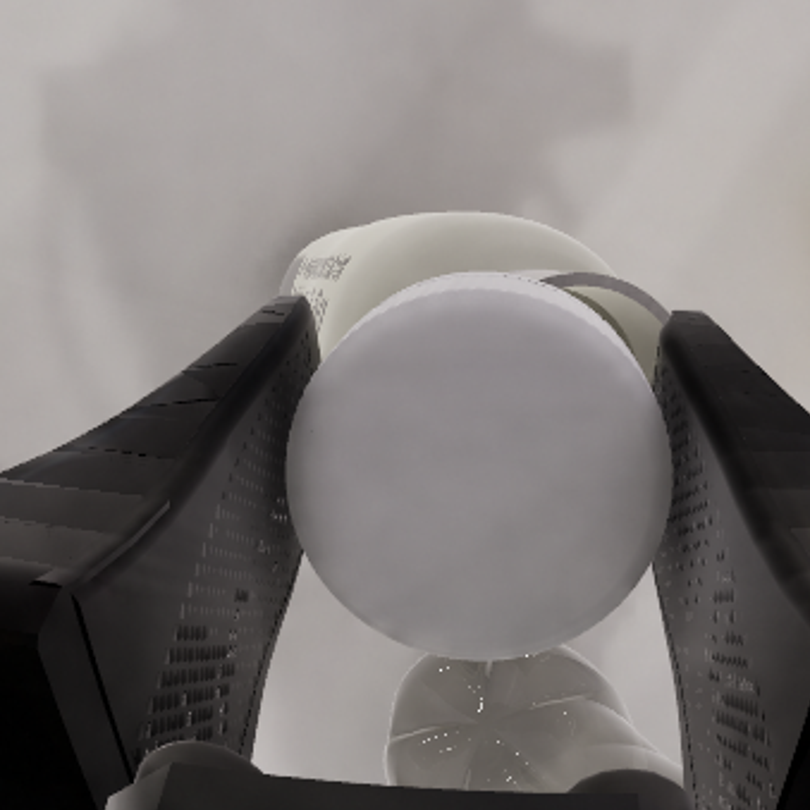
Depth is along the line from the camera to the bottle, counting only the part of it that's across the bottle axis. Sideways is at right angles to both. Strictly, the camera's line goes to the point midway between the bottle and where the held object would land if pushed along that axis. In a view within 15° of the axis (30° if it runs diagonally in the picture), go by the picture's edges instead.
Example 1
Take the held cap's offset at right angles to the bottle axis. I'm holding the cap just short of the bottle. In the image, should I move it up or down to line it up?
up

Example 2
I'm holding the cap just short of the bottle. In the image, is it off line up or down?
down

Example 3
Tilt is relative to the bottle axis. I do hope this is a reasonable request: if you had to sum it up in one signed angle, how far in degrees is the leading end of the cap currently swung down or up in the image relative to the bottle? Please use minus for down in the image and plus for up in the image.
+11°

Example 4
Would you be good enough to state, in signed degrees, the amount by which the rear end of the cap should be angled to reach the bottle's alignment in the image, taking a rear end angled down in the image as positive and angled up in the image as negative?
-11°

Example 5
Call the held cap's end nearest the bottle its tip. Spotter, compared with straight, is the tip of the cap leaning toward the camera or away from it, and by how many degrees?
Away from the camera, 15°

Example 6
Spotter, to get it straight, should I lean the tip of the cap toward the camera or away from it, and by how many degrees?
Toward the camera, 15°

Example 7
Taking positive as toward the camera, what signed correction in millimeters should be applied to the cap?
-12.9 mm

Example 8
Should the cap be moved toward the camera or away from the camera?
away from the camera
